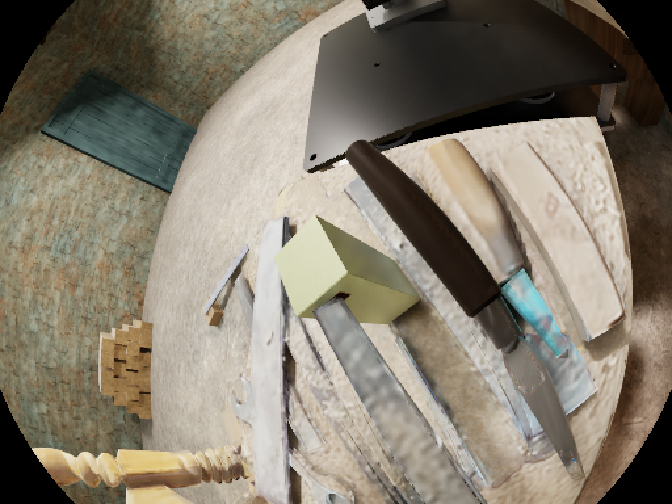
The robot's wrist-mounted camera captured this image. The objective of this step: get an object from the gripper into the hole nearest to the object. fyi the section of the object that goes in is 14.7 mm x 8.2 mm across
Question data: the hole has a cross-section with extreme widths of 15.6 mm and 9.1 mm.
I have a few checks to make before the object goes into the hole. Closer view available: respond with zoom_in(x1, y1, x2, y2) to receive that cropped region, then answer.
zoom_in(250, 270, 400, 420)
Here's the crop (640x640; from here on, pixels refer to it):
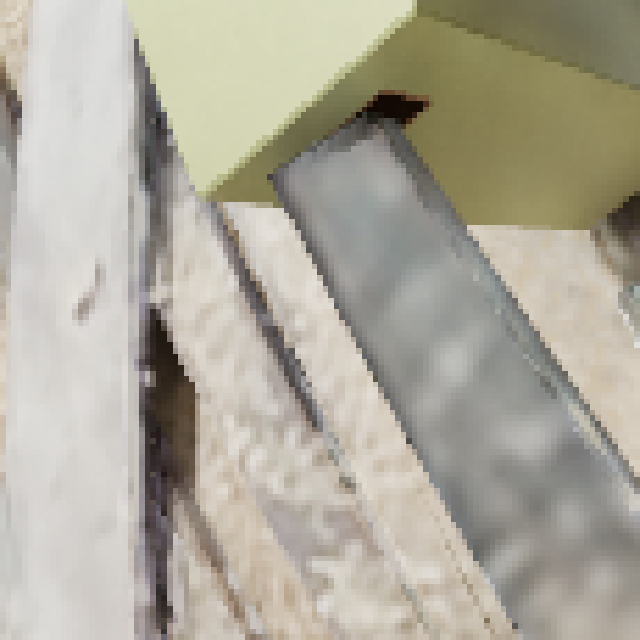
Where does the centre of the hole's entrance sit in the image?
(357, 139)
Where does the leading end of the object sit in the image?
(329, 144)
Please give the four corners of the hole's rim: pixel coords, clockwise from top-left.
(284, 175), (382, 92), (430, 103), (335, 182)
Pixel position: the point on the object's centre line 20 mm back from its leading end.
(423, 300)
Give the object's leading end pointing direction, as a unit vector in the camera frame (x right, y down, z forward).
[-0.49, -0.70, 0.53]
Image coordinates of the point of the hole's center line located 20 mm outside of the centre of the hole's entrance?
(435, 296)
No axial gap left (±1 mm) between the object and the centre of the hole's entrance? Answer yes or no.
yes
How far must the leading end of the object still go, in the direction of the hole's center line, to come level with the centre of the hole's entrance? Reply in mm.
0.7 mm
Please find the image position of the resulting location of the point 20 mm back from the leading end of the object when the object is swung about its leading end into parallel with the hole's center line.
(407, 306)
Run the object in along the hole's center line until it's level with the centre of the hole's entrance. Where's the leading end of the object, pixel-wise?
(327, 138)
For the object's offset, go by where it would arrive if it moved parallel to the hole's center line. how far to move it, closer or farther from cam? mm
farther, 3.6 mm
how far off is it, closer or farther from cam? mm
closer, 3.6 mm
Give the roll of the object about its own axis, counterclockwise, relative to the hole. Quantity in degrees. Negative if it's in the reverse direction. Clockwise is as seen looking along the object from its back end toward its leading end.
-10
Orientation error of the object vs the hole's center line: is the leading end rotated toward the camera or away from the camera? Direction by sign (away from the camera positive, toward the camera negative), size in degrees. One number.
-2
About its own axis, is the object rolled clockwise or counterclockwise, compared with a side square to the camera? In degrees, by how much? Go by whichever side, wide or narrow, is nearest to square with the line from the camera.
counterclockwise, 19 degrees
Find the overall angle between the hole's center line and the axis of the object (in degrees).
5 degrees
